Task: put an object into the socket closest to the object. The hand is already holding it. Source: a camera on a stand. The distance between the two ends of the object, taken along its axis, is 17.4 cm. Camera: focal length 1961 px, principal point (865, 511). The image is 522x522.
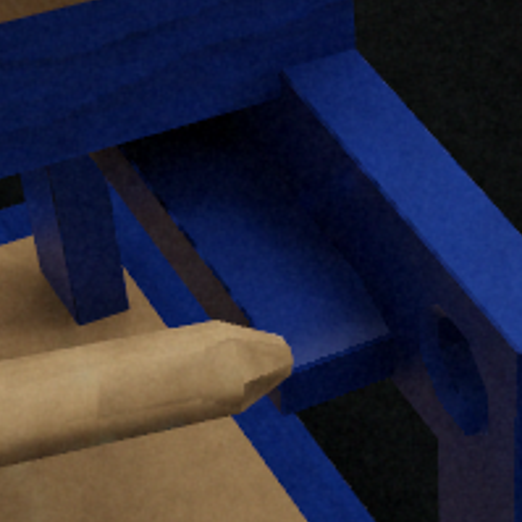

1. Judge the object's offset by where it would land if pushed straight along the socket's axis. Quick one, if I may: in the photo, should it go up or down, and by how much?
Down, 6.4 mm

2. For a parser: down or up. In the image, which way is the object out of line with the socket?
up

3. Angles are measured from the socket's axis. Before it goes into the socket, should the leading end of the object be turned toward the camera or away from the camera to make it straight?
toward

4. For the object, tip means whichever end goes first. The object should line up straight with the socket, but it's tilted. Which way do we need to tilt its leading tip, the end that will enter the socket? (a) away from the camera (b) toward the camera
b

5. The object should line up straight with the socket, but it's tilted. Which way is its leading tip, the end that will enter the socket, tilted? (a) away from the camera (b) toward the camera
a

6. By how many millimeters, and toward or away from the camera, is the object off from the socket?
4.2 mm away from the camera.

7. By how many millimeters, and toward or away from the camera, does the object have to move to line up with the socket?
4.2 mm toward the camera.

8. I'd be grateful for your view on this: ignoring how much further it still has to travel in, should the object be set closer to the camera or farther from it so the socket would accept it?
closer

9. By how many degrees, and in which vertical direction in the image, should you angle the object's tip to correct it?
8° up

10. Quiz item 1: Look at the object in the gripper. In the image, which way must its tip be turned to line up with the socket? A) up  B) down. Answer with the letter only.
A
